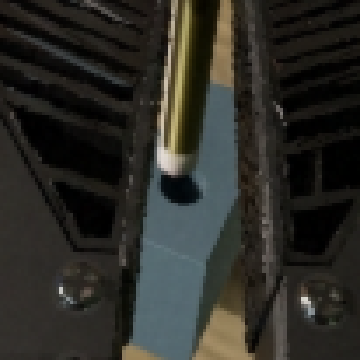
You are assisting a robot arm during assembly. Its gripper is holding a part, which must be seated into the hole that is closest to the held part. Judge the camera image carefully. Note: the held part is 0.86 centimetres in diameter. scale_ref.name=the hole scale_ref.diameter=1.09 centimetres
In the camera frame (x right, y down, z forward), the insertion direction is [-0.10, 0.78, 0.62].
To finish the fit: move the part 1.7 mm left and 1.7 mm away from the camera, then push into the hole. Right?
Not yet. That move goes the wrong way. Swing the part's tail end 4° toward the camera, pivoting on its leading end. Shift the part 1.7 mm right and 1.7 mm away from the camera. Then push it straight in.

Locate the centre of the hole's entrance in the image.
(183, 184)

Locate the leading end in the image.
(177, 162)

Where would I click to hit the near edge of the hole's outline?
(180, 205)

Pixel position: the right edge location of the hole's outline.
(207, 187)

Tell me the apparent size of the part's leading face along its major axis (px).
40 px

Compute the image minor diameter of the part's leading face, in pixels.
30 px

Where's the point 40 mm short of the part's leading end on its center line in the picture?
(195, 15)

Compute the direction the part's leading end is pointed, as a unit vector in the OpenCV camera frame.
[-0.11, 0.81, 0.57]

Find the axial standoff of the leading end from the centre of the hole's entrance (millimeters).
9.5 mm

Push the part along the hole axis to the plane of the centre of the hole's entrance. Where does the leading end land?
(174, 190)

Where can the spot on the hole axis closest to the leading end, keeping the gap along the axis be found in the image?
(186, 157)

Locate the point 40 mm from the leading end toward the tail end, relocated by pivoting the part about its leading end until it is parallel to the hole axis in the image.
(193, 23)
